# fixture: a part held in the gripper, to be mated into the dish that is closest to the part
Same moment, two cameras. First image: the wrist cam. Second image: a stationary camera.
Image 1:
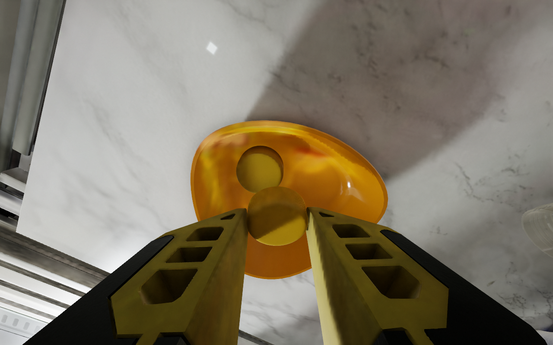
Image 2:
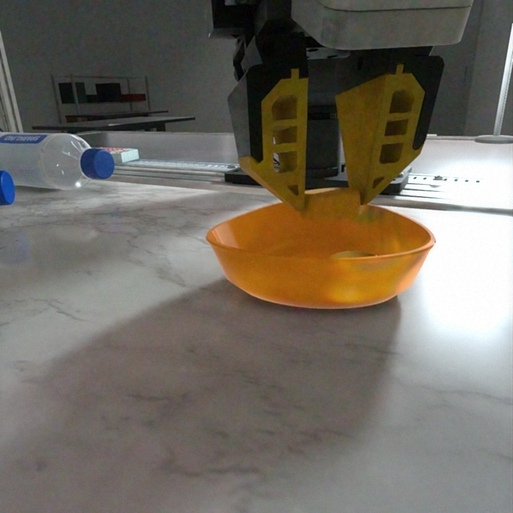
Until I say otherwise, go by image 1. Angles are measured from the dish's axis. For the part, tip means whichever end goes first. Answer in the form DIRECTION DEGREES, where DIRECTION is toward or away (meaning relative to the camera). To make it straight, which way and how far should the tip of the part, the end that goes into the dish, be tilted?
away 8

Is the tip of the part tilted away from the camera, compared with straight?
No

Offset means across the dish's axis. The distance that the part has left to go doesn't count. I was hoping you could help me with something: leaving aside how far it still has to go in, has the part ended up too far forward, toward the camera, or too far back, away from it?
forward

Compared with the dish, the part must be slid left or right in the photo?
Right

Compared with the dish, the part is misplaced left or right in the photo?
Left

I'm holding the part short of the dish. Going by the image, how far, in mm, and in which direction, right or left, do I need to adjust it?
4 mm, right
